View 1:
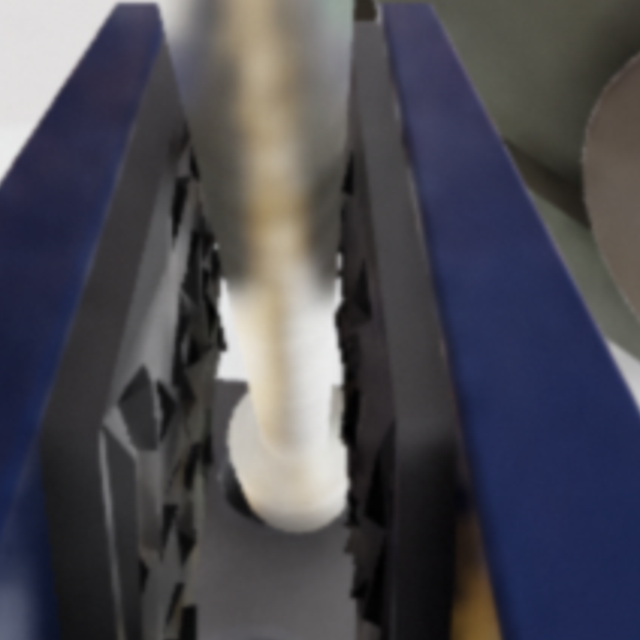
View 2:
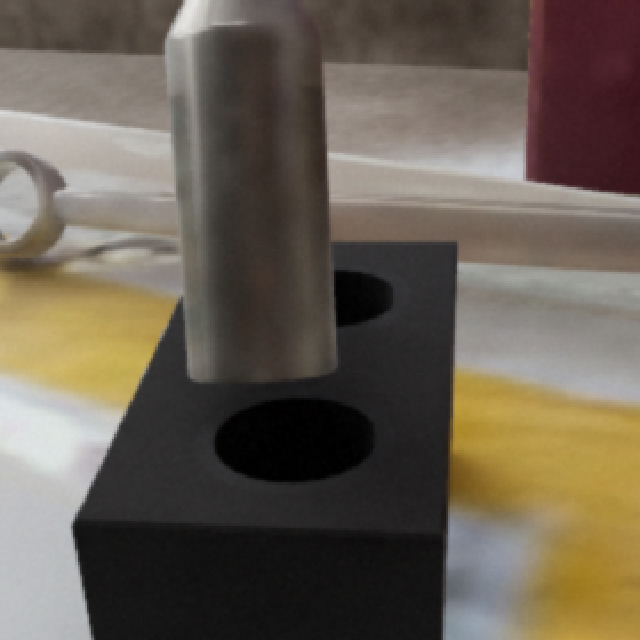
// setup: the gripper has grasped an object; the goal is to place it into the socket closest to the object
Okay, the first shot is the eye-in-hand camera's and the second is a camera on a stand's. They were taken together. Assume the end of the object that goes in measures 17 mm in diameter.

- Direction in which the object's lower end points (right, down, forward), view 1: [-0.04, 0.25, 0.97]
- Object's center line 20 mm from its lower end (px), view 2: (253, 192)
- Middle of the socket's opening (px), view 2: (294, 437)
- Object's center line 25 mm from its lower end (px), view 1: (294, 451)
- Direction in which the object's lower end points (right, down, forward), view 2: [0.05, 0.98, 0.21]
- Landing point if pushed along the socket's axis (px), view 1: (300, 496)
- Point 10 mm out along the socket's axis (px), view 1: (274, 439)
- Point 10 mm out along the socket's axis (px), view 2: (290, 359)

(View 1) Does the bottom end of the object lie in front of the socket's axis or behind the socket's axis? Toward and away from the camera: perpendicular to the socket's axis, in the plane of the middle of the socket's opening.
In front
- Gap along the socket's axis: 6 mm
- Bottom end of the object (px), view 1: (298, 477)
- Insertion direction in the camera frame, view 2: [0.06, 0.83, 0.56]
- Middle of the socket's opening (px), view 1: (277, 472)
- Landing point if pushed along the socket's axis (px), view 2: (266, 419)
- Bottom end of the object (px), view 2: (263, 375)

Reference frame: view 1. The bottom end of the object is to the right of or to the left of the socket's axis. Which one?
Right

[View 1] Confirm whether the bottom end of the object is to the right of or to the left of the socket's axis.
Right

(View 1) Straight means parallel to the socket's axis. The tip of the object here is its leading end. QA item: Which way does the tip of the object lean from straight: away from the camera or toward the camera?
The tip leans 22° away from the camera.

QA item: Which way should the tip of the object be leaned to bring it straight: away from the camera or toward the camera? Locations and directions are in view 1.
The tip should be leaned 22° toward the camera.

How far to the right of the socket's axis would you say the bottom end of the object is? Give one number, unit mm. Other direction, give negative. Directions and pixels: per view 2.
-3

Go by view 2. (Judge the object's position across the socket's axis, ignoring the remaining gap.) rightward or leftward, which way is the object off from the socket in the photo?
leftward

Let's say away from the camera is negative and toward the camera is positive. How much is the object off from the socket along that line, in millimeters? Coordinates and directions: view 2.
-5 mm

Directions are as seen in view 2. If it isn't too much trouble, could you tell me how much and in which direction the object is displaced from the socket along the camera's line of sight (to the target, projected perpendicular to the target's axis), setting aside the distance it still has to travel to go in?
5 mm away from the camera
